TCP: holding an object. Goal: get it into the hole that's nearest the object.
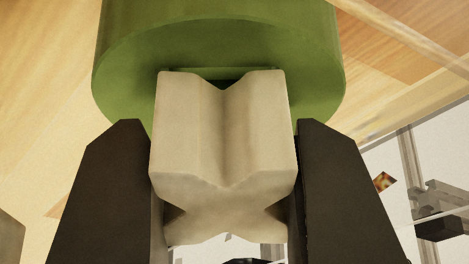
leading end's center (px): (222, 113)
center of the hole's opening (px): (219, 101)
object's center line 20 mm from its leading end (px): (224, 191)
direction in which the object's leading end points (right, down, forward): [-0.03, -0.75, 0.66]
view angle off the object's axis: 46°
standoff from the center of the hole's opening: 5 mm
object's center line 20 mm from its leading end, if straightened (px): (223, 202)
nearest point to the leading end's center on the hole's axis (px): (219, 122)

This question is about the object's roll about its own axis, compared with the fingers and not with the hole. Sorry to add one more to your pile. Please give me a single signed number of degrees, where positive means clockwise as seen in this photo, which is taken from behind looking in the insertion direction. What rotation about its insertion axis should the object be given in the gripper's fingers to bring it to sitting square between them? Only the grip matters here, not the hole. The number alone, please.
-2

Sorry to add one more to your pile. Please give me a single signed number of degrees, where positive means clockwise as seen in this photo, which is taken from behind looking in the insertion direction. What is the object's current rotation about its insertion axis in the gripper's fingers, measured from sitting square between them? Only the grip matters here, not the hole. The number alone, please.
2

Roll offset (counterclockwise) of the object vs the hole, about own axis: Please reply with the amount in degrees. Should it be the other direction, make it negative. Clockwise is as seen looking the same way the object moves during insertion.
-1

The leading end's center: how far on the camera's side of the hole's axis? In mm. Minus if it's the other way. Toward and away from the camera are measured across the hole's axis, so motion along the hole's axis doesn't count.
4

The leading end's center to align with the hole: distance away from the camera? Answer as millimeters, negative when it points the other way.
4

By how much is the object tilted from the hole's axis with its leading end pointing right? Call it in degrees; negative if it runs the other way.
-1

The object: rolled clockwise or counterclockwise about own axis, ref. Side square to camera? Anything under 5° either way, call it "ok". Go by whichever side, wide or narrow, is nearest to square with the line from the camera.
ok

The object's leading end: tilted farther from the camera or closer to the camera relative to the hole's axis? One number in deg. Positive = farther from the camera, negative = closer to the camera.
12

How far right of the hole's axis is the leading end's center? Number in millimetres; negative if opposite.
1

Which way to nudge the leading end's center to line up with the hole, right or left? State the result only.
left
